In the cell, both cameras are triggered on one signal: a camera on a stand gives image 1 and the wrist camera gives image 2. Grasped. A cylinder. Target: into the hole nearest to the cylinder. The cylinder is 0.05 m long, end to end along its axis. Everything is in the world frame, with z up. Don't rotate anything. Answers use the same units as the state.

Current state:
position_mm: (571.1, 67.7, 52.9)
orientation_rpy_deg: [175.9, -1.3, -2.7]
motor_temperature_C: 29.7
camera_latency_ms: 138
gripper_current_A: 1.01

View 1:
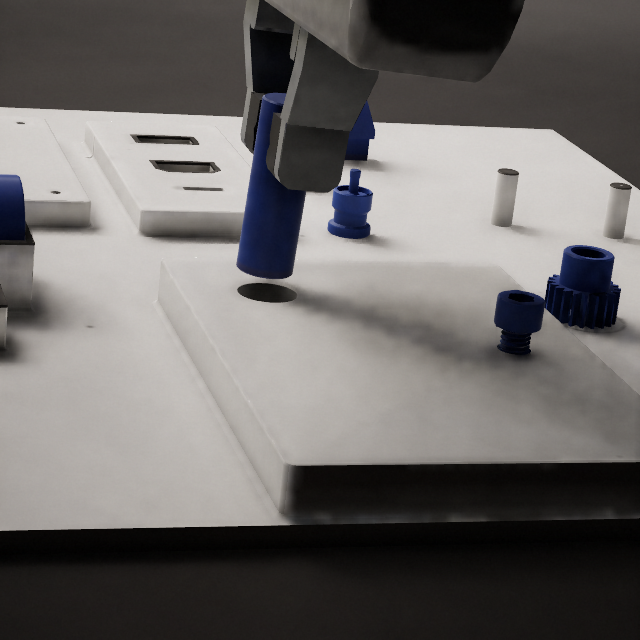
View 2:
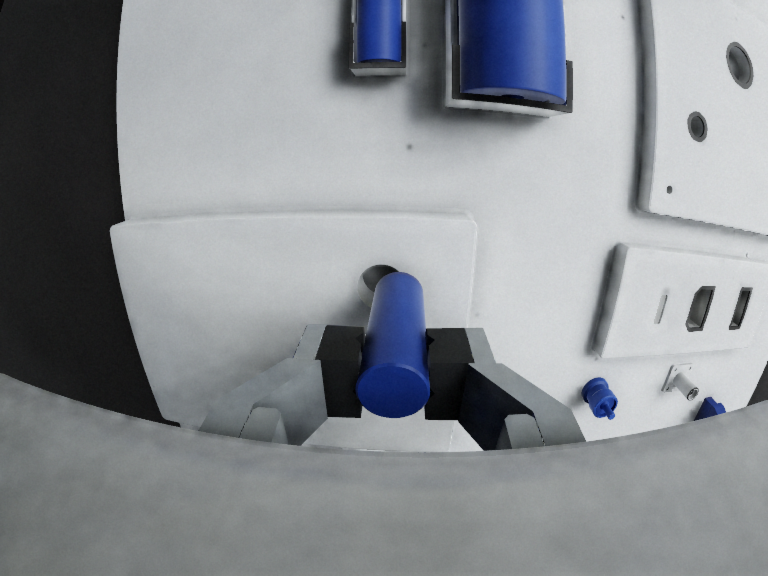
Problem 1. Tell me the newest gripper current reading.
1.01 A
